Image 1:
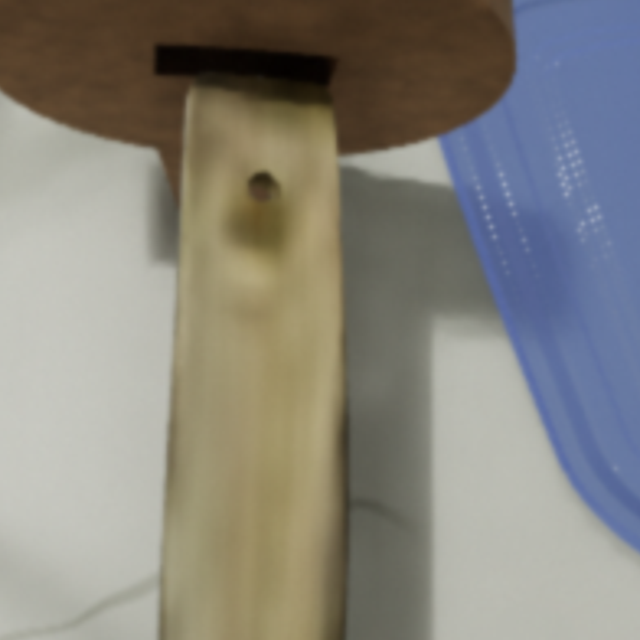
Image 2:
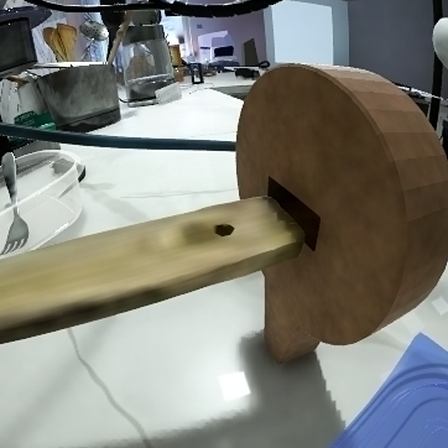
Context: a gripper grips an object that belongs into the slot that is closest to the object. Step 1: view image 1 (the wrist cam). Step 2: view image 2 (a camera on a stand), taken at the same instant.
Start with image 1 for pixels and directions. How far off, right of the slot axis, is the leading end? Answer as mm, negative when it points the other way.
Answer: 2.5
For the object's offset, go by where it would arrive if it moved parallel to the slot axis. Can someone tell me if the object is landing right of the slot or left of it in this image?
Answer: It's landing right of it.
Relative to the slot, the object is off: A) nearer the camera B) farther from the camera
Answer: B
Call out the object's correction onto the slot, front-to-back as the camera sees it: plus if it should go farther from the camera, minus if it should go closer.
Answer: -2.1 mm
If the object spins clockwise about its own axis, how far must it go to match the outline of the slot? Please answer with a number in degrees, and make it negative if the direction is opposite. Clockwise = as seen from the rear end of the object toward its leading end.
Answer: -5.2
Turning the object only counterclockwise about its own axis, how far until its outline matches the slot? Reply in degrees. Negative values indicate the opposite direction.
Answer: 5.2
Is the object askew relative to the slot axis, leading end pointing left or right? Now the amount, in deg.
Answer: 1.3° right
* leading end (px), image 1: (260, 83)
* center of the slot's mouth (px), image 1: (243, 64)
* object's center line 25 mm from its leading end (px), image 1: (255, 228)
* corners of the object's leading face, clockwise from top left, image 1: (197, 66), (330, 84), (321, 101), (192, 83)
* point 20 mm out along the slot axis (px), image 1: (242, 179)
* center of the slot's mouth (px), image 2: (290, 210)
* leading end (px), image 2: (288, 222)
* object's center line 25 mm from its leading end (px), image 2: (202, 242)
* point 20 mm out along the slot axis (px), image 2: (225, 226)
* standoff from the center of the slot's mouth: 2.1 mm
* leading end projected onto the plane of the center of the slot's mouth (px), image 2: (294, 221)
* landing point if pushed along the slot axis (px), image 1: (260, 71)
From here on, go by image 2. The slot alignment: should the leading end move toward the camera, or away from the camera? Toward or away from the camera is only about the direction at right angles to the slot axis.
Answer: away
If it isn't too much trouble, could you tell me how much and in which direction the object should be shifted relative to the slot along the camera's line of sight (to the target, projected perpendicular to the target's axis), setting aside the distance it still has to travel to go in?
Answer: 1.0 mm away from the camera
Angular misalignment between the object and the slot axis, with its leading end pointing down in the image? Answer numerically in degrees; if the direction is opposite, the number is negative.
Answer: 1.3
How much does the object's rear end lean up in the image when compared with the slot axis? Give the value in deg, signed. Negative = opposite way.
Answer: 1.3
